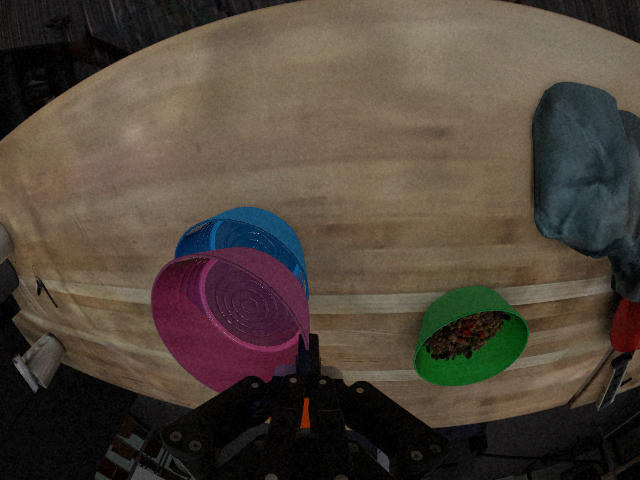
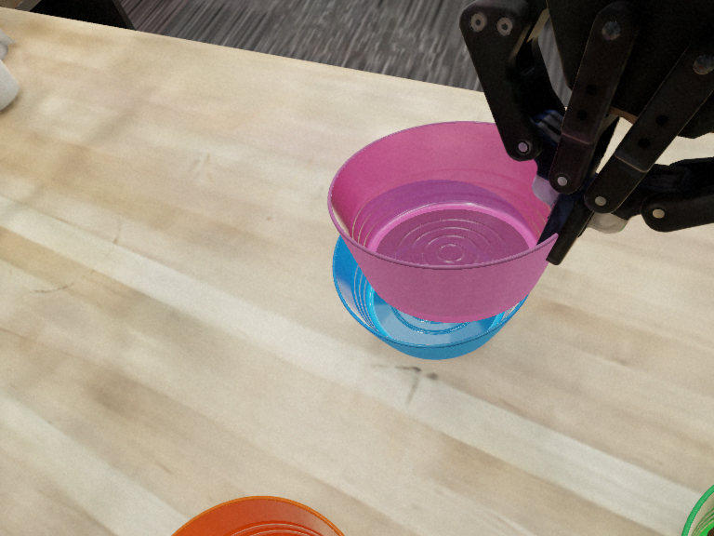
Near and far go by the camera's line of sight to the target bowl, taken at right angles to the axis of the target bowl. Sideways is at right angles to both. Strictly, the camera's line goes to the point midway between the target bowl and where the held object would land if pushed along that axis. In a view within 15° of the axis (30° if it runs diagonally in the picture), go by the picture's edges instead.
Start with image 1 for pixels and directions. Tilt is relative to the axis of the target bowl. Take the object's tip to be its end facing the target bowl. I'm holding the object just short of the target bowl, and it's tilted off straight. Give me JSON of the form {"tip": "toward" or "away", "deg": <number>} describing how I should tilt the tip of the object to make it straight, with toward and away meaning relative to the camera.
{"tip": "toward", "deg": 7.3}
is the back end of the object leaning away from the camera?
no
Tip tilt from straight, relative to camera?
7.3° away from the camera.
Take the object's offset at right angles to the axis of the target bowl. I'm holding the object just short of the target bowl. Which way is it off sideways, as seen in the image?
Right.
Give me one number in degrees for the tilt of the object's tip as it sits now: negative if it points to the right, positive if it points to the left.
-10.0°
